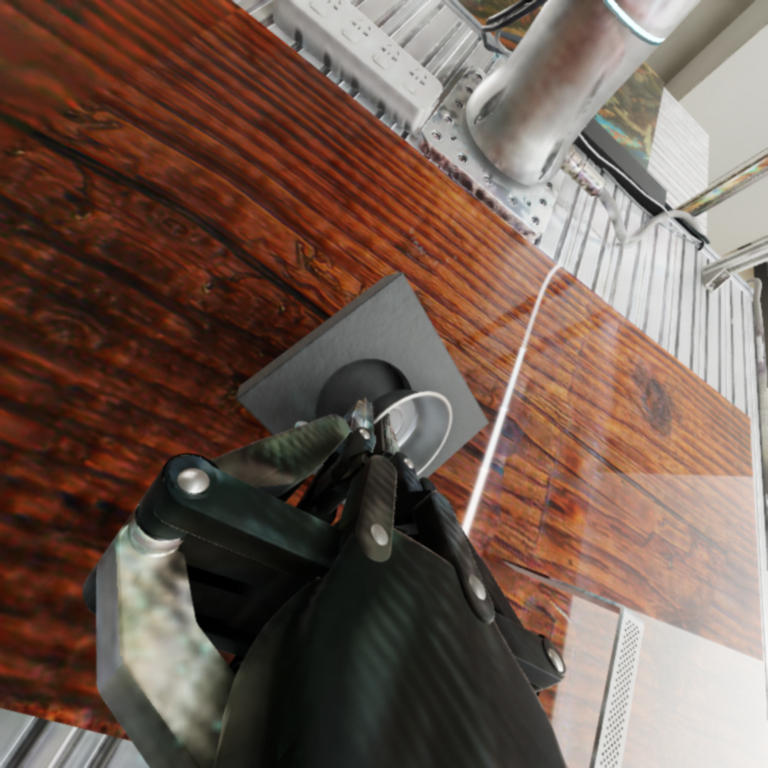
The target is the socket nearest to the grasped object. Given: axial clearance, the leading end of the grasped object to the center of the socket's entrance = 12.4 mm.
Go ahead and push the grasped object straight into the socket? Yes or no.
No. Tilt the grasped object's back end 14 degrees to the left and 18 degrees toward the top of the picture, pivoting on its leading end. Shift the grasped object 8 mm to the left and 8 mm toward the top of the picture. Then push it straight in.
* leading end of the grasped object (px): (385, 426)
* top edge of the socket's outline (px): (366, 358)
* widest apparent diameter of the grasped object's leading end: 86 px
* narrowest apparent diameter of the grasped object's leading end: 51 px
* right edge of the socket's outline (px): (413, 403)
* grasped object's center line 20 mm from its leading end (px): (403, 445)
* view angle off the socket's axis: 26 degrees
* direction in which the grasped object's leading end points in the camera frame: [-0.55, -0.49, 0.68]
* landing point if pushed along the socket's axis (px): (378, 419)
